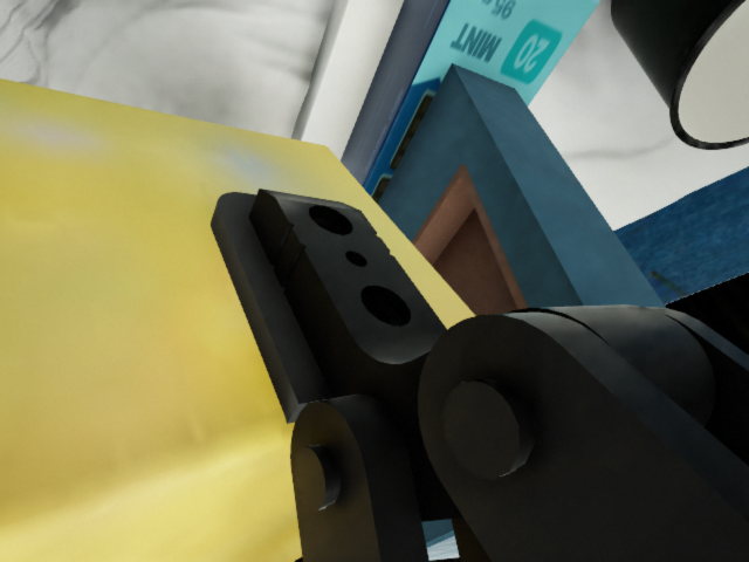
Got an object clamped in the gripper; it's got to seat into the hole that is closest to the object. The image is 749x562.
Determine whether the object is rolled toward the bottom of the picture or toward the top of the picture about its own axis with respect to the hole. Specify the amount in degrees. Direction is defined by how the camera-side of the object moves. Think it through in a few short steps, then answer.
Across its leading end, its midline runs from (283, 249) to (416, 461)
Matched to the hole, that would run from (289, 236) to (404, 472)
So it's rolled about 9° toward the top of the picture
=> Up, 9°
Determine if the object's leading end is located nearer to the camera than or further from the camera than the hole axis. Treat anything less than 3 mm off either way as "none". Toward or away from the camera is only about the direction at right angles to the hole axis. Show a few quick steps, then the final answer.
Leading end at (339, 338), hole at (431, 329)
Gap along the axis ≈ 41.1 mm
Pushed straight in, it lands at (471, 353)
Its miss has a component of 41.8 px nearer to the camera
Scale that way ≈ 1.74 px/mm
Offset = 41.8 / 1.74 = 24.0 mm
=> Nearer
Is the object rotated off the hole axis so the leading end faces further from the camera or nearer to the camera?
Further
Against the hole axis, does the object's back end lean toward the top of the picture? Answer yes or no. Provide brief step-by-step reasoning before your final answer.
Leading end at (339, 338)
50 mm back along its center line: (118, 376)
If it were straight, that would be at (117, 314)
The difference has a component of 54.4 px toward the bottom of the picture
At about 5.22 px/mm, that's 54.4 / 5.22 = 10.4 mm
Its back end leans asin(10.4 / 50) = 12° that way, so its leading end points toward the top of the picture
=> No
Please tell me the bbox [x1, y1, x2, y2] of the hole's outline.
[374, 174, 546, 479]
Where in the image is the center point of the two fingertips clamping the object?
(218, 356)
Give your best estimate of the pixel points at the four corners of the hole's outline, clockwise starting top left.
(461, 174), (546, 376), (403, 479), (374, 305)
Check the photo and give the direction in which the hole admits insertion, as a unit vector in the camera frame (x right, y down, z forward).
[0.91, 0.15, 0.38]
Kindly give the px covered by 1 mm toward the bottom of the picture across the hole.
2.9
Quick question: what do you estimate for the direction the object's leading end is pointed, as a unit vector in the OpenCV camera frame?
[0.73, -0.04, 0.68]
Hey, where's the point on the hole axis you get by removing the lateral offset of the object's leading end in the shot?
(317, 314)
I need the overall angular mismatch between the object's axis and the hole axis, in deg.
23°
